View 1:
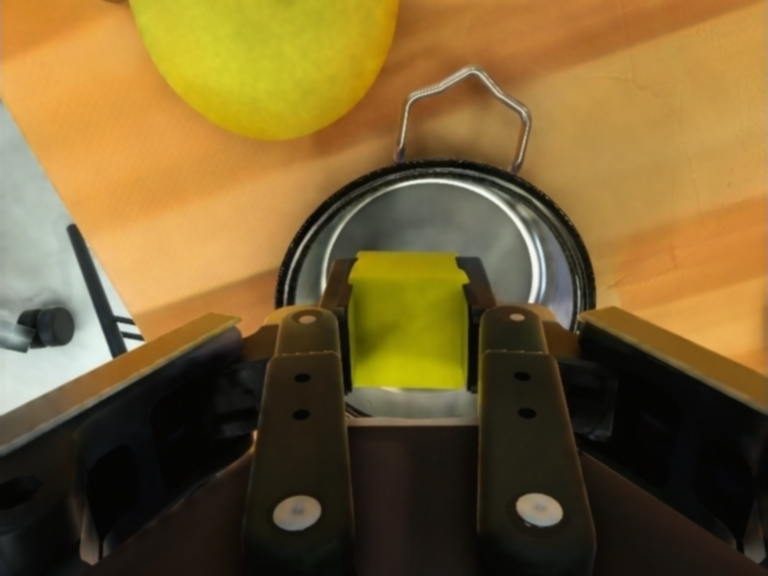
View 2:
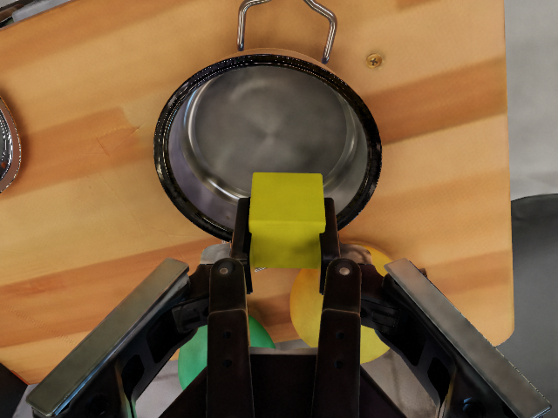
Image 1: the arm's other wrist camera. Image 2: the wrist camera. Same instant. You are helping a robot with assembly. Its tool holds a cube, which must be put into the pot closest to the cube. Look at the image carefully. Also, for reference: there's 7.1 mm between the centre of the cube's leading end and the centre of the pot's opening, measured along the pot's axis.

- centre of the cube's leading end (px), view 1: (406, 299)
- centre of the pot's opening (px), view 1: (434, 319)
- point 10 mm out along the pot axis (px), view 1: (437, 335)
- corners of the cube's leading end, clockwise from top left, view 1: (357, 250), (458, 252), (453, 346), (357, 344)
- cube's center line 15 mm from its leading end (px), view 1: (407, 316)
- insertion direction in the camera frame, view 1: [0.01, -0.41, 0.91]
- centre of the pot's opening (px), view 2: (266, 167)
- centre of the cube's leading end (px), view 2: (286, 196)
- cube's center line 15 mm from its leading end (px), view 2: (286, 221)
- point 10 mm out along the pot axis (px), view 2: (265, 180)
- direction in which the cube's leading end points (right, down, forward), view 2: [0.02, -0.72, 0.70]
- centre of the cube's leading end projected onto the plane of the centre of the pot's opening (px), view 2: (287, 187)
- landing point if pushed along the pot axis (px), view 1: (406, 289)
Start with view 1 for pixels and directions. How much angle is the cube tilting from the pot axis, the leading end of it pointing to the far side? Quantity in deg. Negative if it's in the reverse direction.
7
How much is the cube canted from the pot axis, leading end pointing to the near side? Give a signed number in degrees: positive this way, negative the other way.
-7
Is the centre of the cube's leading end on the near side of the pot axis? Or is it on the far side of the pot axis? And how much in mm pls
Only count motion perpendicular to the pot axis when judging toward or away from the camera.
11.4 mm to the near side
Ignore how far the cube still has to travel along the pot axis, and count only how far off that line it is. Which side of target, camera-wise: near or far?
Near.
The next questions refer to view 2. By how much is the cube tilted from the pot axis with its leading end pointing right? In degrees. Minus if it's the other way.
-2
